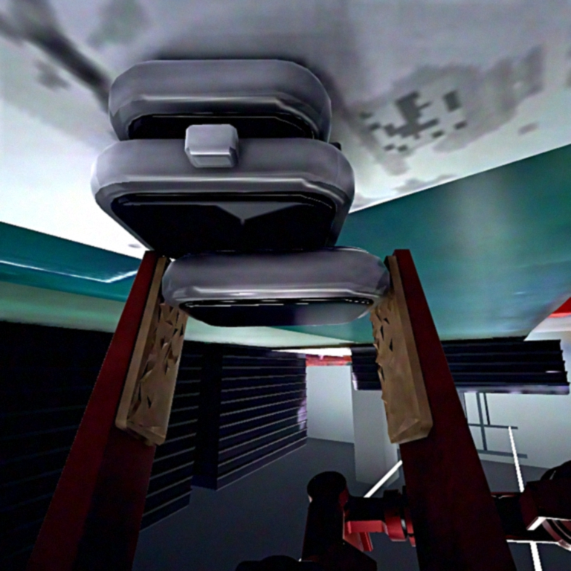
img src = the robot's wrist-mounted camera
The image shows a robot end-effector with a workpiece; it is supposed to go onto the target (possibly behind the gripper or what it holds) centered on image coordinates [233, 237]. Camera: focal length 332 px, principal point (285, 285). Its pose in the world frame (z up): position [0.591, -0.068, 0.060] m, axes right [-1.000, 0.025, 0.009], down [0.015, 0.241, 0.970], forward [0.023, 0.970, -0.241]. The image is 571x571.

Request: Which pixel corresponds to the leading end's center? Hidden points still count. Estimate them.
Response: (277, 265)

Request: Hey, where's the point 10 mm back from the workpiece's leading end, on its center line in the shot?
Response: (278, 302)

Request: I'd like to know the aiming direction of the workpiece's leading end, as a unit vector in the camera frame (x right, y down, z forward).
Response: [-0.02, -0.97, 0.25]

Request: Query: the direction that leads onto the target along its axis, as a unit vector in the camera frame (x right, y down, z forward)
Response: [-0.01, -0.97, 0.24]

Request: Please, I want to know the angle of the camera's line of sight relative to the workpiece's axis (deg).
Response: 72

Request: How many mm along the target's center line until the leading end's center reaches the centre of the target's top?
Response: 2.3 mm

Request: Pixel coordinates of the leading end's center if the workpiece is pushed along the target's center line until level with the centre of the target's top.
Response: (277, 257)

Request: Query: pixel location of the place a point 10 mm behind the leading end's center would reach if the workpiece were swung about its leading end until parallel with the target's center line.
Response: (277, 302)

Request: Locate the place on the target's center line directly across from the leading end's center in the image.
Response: (233, 246)

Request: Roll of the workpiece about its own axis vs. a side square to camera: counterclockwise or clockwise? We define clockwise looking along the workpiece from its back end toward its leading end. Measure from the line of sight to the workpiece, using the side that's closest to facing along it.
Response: counterclockwise

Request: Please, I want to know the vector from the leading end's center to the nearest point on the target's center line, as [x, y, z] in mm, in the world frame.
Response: [9.3, -14.4, 0.0]

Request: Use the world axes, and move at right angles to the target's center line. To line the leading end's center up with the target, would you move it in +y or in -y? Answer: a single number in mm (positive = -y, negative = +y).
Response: 14.4

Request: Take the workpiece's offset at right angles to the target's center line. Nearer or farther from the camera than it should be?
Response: farther

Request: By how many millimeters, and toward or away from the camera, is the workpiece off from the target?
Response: 13.2 mm away from the camera.

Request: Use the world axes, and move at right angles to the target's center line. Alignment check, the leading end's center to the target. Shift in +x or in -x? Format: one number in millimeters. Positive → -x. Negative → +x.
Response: -9.3

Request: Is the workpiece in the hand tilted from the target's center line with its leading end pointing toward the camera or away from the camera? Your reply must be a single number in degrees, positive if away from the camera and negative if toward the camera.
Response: 1

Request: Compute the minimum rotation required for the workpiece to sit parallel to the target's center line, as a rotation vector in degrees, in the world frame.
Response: [-1, 1, 0]
